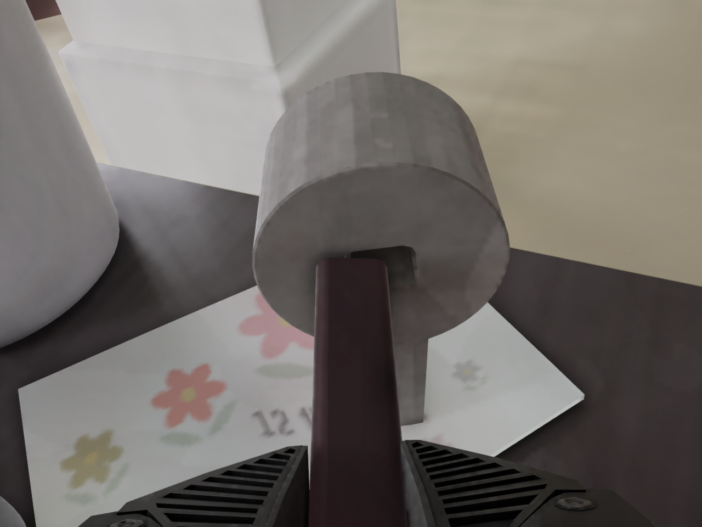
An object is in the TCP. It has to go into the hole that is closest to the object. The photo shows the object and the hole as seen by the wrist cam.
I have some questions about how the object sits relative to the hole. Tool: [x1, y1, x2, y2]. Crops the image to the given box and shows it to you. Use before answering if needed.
[180, 147, 560, 527]
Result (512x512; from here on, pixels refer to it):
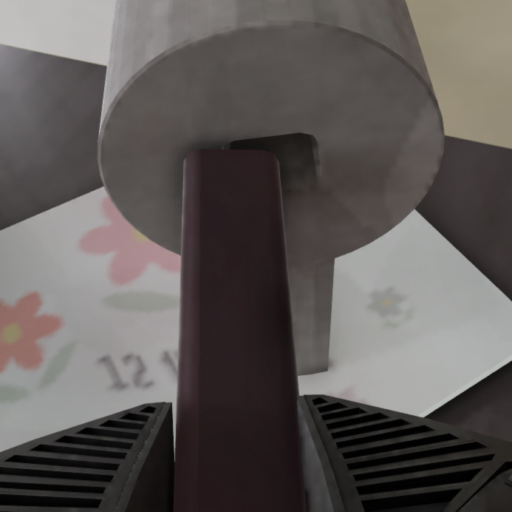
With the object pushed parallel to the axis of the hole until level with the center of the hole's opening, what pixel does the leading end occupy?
(230, 167)
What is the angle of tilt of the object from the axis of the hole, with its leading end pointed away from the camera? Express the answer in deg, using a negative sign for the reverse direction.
1
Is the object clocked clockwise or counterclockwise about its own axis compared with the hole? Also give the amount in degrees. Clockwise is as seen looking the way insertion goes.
Clockwise, 11 degrees
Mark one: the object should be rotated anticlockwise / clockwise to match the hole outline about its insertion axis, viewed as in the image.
anticlockwise
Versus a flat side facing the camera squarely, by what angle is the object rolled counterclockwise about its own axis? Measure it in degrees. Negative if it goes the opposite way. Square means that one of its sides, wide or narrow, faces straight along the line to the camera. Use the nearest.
-4
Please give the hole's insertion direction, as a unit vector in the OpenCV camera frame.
[-0.03, -0.70, 0.72]
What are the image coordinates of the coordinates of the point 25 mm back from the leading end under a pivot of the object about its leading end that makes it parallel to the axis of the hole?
(234, 265)
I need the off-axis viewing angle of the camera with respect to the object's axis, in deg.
45 degrees
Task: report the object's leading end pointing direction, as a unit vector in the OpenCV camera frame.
[-0.02, -0.69, 0.72]
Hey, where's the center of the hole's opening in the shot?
(271, 164)
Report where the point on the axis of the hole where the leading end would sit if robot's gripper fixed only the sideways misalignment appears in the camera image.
(271, 172)
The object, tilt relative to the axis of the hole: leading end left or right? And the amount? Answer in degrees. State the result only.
Right, 1 degree
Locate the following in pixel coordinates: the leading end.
(230, 176)
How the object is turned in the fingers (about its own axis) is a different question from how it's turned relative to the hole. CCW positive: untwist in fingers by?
+5°
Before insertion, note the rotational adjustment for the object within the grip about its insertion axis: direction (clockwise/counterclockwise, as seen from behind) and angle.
Counterclockwise, 5°
